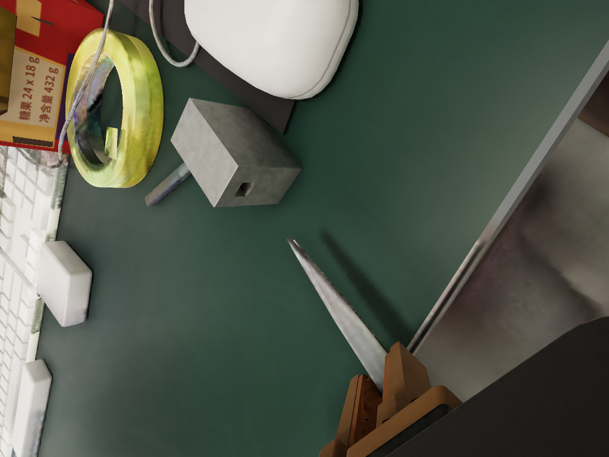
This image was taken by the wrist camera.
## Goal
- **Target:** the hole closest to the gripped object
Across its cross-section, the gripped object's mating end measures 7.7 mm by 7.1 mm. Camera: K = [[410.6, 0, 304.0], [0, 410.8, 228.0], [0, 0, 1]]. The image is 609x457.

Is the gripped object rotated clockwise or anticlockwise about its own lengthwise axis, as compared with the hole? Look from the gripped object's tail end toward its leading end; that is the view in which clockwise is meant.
Clockwise
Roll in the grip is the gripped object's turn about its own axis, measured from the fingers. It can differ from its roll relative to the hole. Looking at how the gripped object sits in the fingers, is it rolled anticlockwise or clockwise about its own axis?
Clockwise
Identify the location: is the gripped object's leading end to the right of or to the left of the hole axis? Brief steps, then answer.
Leading end at (290, 239), hole at (244, 189)
Gap along the axis ≈ 31.5 mm
Pushed straight in, it lands at (253, 187)
Its miss has a component of 8.2 px to the right
Scale that way ≈ 2.24 px/mm
Offset = 8.2 / 2.24 = 3.7 mm
Answer: Right
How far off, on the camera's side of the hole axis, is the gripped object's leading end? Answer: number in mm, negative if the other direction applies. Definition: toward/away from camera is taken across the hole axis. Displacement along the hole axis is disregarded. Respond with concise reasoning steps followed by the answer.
Leading end at (290, 239), hole at (244, 189)
Gap along the axis ≈ 31.5 mm
Pushed straight in, it lands at (253, 187)
Its miss has a component of 2.6 px further from the camera
Scale that way ≈ 1.21 px/mm
Offset = 2.6 / 1.21 = 2.1 mm
Answer: -2.1
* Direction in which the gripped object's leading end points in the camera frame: [-0.55, -0.73, 0.41]
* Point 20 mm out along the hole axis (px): (268, 222)
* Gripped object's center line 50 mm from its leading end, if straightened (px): (362, 339)
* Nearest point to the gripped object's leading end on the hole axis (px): (282, 242)
